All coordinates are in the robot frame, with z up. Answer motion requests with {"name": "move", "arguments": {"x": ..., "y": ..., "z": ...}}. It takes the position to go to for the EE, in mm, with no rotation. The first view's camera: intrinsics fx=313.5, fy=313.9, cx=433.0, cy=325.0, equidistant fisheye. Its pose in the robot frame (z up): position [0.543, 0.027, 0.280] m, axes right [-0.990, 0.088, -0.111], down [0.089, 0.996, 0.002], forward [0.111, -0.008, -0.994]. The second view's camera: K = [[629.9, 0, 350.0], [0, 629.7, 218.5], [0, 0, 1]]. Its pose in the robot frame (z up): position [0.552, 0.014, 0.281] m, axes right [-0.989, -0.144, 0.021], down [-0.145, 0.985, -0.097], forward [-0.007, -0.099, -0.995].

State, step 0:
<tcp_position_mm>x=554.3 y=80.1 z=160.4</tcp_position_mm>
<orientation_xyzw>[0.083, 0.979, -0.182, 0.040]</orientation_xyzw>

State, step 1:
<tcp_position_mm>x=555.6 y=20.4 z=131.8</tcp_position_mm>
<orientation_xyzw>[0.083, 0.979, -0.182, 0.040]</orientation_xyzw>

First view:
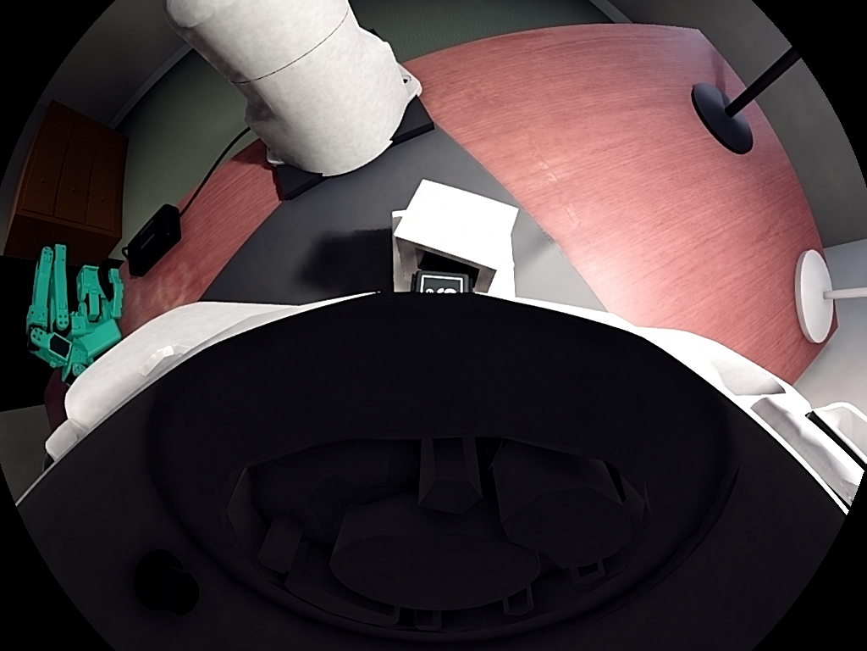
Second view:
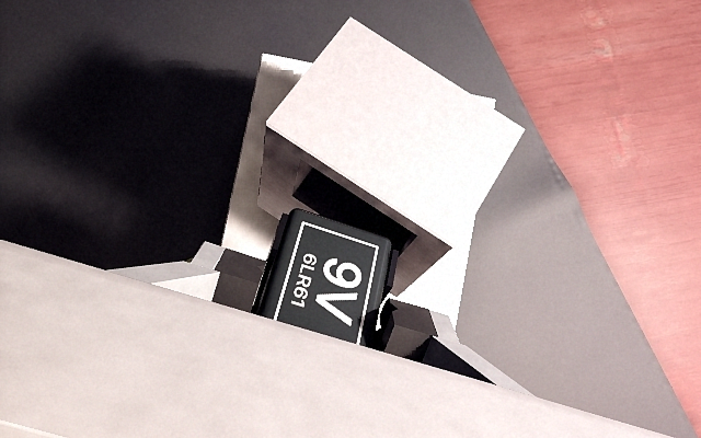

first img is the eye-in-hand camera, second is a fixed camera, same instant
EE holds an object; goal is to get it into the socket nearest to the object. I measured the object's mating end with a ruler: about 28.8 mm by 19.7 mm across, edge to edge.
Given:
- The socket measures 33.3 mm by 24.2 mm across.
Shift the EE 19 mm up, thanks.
{"name": "move", "arguments": {"x": 555.6, "y": 20.4, "z": 150.8}}

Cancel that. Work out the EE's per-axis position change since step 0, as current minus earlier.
x=1.3 y=-59.7 z=-28.6
